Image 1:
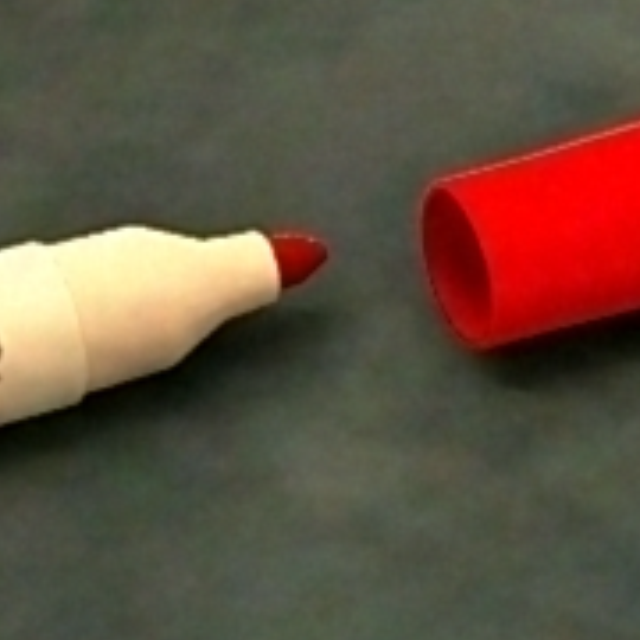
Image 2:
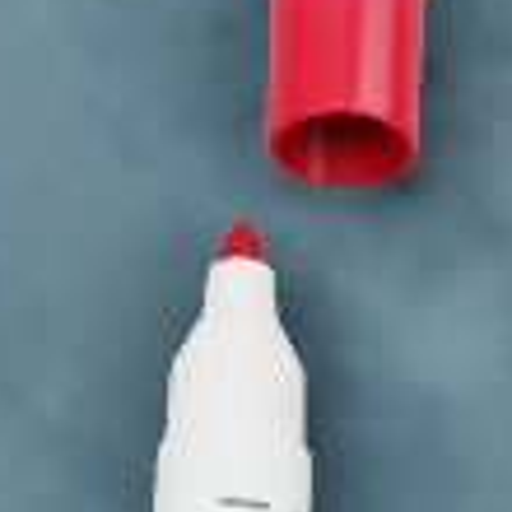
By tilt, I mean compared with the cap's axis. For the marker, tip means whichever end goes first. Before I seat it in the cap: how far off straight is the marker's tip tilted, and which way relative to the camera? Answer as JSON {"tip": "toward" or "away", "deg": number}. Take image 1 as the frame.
{"tip": "away", "deg": 2}

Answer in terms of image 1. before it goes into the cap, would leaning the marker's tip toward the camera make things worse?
no

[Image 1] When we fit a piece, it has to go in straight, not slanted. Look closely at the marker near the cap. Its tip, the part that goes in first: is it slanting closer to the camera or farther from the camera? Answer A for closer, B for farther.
B

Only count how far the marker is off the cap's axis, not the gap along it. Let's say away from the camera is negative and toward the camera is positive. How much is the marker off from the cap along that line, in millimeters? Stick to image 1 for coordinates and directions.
-9 mm

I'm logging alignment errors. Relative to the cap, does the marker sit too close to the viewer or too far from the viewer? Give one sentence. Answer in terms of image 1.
It sits too far from the viewer.

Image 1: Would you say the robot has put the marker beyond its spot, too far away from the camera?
Yes

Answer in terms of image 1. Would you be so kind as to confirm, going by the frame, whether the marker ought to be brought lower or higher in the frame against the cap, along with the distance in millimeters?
Lower, 4 mm

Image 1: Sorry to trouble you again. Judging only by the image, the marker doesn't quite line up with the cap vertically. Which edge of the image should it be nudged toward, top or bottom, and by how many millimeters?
Bottom, 4 mm
